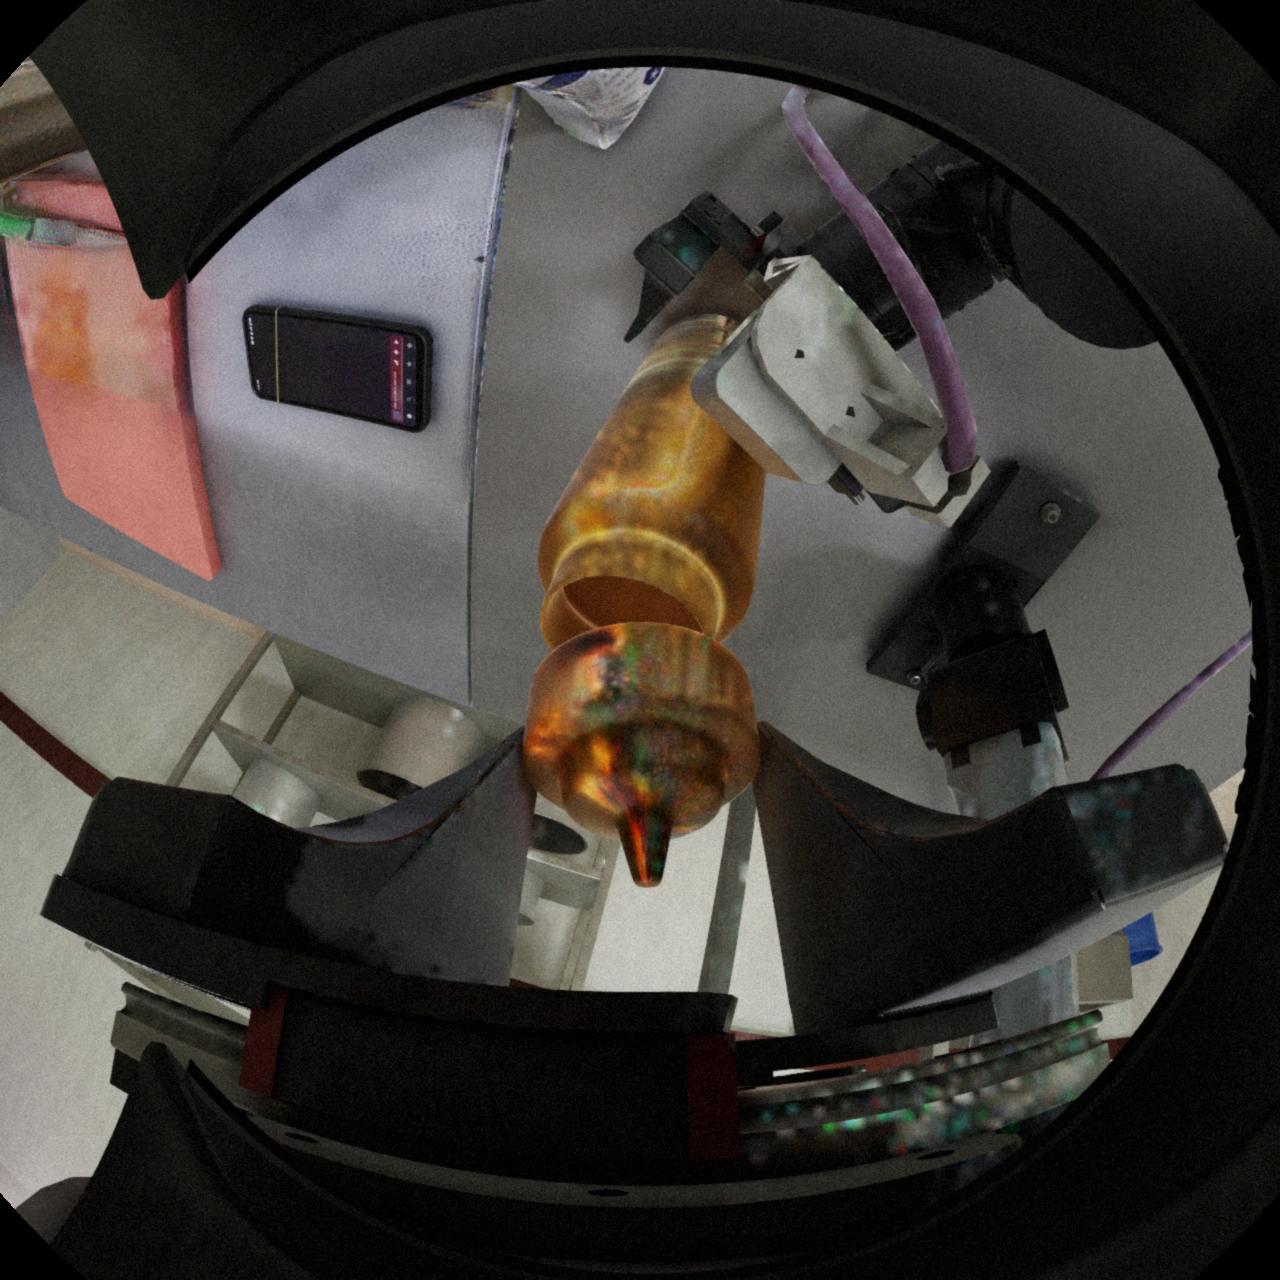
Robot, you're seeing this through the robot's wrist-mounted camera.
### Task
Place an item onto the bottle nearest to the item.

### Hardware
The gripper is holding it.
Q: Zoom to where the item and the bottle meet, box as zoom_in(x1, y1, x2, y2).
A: zoom_in(390, 400, 930, 940)
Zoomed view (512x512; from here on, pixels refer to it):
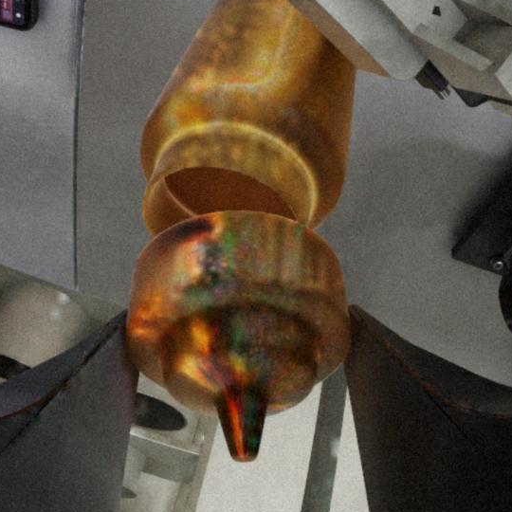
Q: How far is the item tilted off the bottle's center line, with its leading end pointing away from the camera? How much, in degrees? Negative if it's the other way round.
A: 6
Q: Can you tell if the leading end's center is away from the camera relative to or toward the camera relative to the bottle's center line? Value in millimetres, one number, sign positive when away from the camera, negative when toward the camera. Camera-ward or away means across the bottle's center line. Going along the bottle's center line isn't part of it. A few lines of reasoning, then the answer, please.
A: Leading end at (237, 287), bottle at (220, 228)
Gap along the axis ≈ 22.1 mm
Pushed straight on, it lands at (253, 228)
Its miss has a component of 9.2 px toward the camera
Scale that way ≈ 2.19 px/mm
Offset = 9.2 / 2.19 = 4.2 mm
=> -4.2
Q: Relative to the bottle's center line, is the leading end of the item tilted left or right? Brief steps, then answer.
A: Leading end at (237, 287)
30 mm back along its center line: (239, 383)
If it were straight, that would be at (210, 384)
The difference has a component of 26.4 px right
At about 4.17 px/mm, that's 26.4 / 4.17 = 6.3 mm
Its rear end leans asin(6.3 / 30) = 12° that way, so its leading end points left
=> left
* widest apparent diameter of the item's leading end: 210 px
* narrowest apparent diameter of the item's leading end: 137 px
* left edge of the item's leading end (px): (132, 273)
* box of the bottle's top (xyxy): [141, 163, 304, 281]
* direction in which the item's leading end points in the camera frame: [-0.02, -0.69, 0.72]
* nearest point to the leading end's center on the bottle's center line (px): (202, 286)
